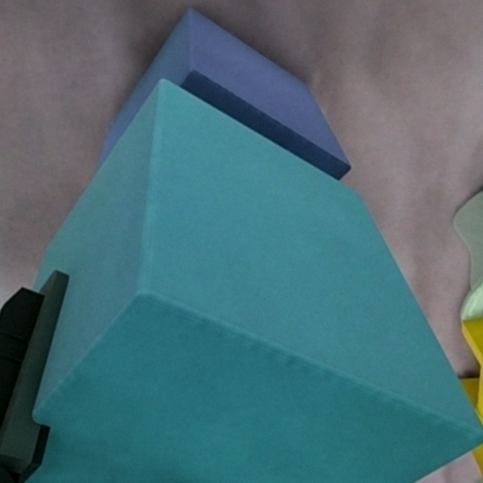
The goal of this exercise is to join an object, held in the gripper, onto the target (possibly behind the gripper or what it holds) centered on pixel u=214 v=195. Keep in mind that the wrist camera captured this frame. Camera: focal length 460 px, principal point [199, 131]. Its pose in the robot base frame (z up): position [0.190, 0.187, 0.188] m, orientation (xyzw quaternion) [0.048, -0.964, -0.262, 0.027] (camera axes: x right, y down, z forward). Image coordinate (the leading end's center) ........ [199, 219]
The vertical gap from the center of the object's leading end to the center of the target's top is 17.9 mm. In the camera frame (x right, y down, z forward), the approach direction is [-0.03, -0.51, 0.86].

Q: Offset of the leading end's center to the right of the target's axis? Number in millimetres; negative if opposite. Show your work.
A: Leading end at [199, 219], target at [214, 195]
Gap along the axis ≈ 17.9 mm
Pushed straight on, it lands at [198, 184]
Its miss has a component of 15.0 px to the left
Scale that way ≈ 2.87 px/mm
Offset = 15.0 / 2.87 = 5.2 mm
Answer: -5.2

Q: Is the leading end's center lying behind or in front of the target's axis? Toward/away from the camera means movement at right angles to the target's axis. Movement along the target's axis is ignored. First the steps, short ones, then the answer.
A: Leading end at [199, 219], target at [214, 195]
Gap along the axis ≈ 17.9 mm
Pushed straight on, it lands at [198, 184]
Its miss has a component of 11.7 px toward the viewer
Scale that way ≈ 2.28 px/mm
Offset = 11.7 / 2.28 = 5.1 mm
Answer: in front

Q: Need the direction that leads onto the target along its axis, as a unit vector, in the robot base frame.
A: [0.00, 0.00, -1.00]

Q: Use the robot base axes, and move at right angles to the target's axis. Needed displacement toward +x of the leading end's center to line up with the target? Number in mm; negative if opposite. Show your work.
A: Move to the right ≈ 5.2 mm, along [-0.99, -0.16, 0.00]
Move away from the viewer ≈ 5.1 mm, along [-0.16, 0.99, 0.00]
x: 5.2 × -0.99 + 5.1 × -0.16 = -6.0 mm
Answer: -6.0

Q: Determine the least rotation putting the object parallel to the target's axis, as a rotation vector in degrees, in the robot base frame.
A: [0, 0, 0]

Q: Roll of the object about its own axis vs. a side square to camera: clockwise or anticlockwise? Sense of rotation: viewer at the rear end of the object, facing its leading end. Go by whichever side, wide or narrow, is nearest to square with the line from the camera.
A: clockwise
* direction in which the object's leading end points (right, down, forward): [-0.03, -0.50, 0.86]
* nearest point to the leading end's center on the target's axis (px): [217, 230]
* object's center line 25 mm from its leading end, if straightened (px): [202, 283]
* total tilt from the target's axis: 0°
